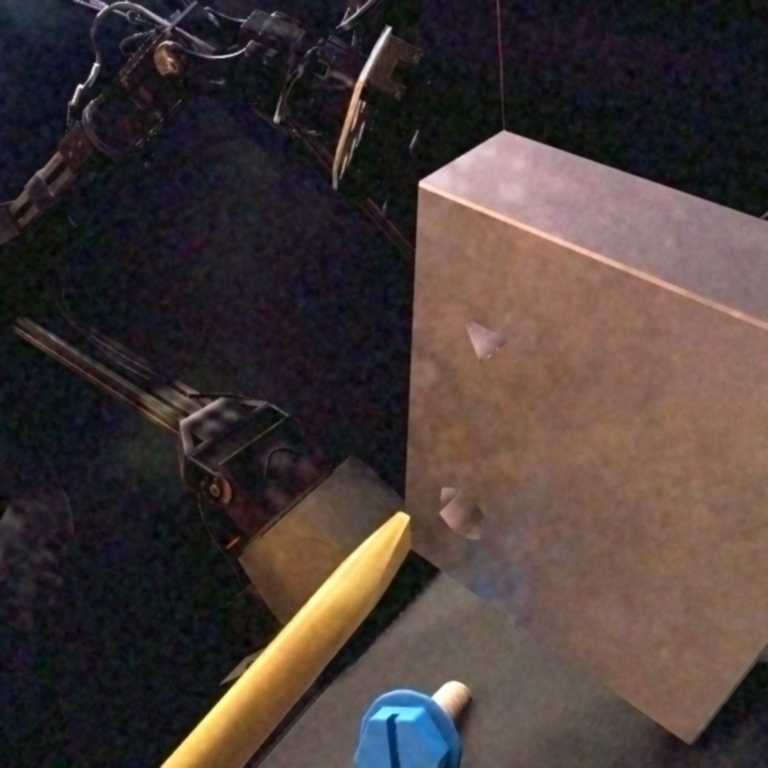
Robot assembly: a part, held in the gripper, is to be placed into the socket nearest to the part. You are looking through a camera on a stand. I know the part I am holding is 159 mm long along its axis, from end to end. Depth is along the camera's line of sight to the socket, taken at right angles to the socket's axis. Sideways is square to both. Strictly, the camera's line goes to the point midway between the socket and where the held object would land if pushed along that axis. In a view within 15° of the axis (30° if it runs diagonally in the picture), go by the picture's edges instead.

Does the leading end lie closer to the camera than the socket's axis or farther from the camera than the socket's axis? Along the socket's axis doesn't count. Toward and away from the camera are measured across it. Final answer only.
Farther

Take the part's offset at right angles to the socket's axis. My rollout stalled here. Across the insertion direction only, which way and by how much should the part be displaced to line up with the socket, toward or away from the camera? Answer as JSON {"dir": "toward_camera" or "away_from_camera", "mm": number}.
{"dir": "toward_camera", "mm": 3.8}

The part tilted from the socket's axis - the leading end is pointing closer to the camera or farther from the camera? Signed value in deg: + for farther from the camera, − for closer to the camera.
-3.7

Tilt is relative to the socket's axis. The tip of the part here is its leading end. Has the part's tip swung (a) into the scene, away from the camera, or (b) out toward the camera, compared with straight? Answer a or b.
b

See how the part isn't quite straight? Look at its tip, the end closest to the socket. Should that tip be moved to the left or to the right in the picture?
Right

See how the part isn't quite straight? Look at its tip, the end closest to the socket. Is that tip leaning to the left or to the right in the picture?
Left

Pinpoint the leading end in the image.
(406, 528)

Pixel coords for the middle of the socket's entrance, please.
(460, 513)

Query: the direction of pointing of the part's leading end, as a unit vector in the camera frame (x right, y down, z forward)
[0.61, -0.60, 0.51]

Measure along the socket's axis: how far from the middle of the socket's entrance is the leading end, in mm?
10.5 mm

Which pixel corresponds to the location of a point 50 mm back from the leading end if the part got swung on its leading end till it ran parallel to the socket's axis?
(241, 695)

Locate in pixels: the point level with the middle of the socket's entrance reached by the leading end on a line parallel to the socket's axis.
(434, 499)
